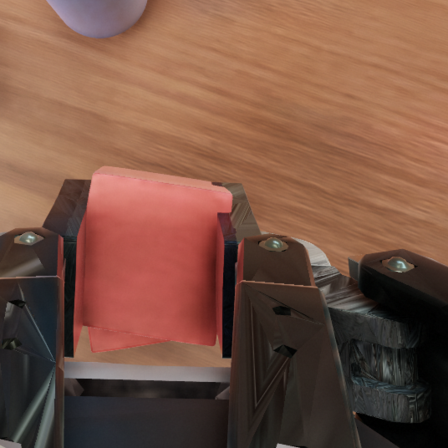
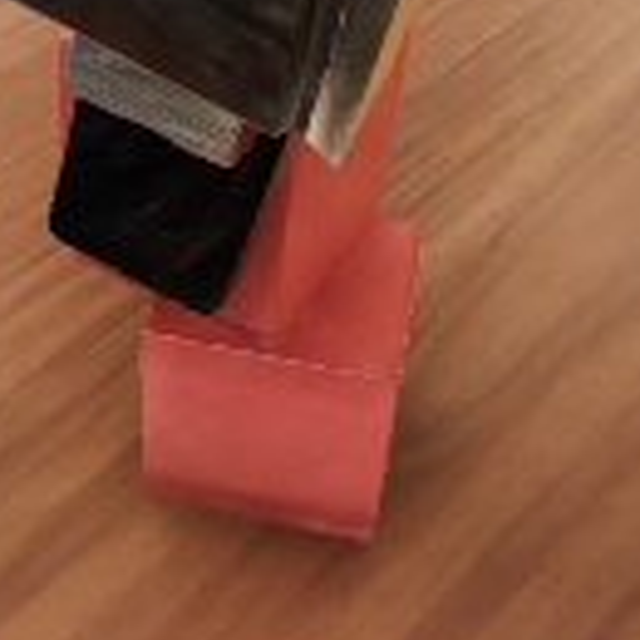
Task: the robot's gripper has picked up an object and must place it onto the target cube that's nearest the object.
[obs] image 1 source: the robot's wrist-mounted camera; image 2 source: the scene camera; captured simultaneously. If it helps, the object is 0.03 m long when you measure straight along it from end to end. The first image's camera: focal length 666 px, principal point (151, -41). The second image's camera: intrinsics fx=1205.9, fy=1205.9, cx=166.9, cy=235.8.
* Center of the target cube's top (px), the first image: (142, 277)
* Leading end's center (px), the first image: (152, 234)
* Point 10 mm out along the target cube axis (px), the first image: (140, 285)
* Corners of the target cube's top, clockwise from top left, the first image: (74, 221), (190, 201), (212, 335), (90, 356)
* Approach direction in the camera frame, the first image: [0.02, 0.26, 0.96]
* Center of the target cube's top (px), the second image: (290, 272)
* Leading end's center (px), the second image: (224, 235)
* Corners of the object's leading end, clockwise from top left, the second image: (60, 254), (187, 140), (379, 216), (271, 351)
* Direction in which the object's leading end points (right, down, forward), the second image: [-0.05, 0.77, 0.64]
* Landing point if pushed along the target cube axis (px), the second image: (224, 239)
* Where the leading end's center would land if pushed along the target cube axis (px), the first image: (152, 234)
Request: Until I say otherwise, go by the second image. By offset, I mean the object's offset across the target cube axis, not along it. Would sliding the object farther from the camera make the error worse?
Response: Yes
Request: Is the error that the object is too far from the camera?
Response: Yes
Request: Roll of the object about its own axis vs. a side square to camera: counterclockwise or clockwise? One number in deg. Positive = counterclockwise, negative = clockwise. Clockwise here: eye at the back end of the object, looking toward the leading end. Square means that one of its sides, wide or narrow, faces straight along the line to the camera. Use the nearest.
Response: -26
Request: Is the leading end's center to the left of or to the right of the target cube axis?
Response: Left
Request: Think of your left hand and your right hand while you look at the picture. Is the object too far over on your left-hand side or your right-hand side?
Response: It's too far over on the left-hand side.
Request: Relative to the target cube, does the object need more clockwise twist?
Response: No.
